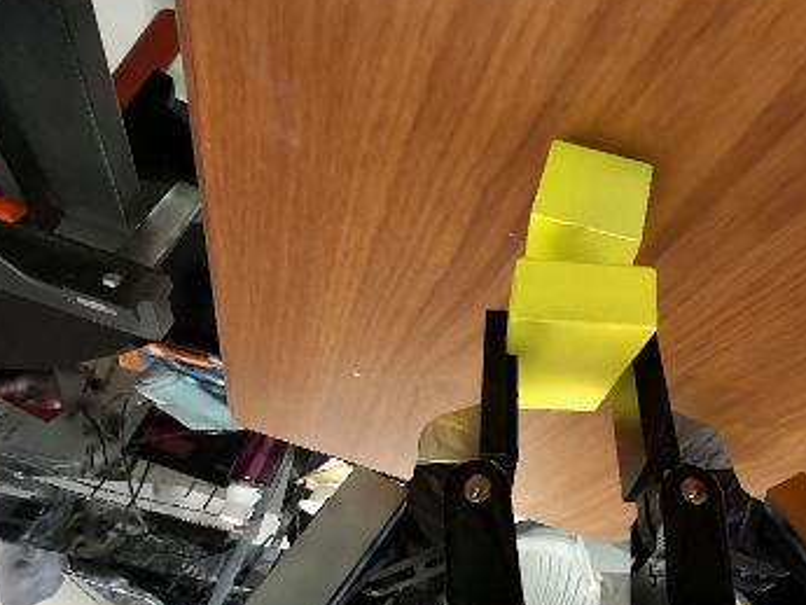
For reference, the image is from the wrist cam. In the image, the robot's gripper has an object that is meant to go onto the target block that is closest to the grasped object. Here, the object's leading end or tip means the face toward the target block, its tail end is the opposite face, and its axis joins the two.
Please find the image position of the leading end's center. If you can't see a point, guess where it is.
(564, 320)

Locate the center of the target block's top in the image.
(576, 265)

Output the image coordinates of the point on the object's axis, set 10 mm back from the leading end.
(565, 358)

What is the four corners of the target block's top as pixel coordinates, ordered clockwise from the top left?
(529, 214), (643, 243), (616, 307), (519, 283)

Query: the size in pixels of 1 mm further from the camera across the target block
2.3

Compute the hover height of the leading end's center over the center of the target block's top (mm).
18 mm

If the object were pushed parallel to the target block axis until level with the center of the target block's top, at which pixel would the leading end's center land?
(577, 265)

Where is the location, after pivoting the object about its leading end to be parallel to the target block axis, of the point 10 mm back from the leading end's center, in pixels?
(556, 354)

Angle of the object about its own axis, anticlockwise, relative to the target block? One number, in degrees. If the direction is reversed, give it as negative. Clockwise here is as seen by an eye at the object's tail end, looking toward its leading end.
-1

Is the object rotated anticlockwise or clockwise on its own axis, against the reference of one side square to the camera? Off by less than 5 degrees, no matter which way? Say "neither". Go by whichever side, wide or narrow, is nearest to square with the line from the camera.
Clockwise

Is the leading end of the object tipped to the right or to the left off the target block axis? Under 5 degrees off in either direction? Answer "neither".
Left

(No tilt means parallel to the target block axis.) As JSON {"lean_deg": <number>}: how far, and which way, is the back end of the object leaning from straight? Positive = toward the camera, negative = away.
{"lean_deg": -8}

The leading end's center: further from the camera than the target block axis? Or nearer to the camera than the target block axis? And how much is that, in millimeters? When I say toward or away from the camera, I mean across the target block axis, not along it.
0 mm

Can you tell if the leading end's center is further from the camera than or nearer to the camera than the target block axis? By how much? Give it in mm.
0 mm
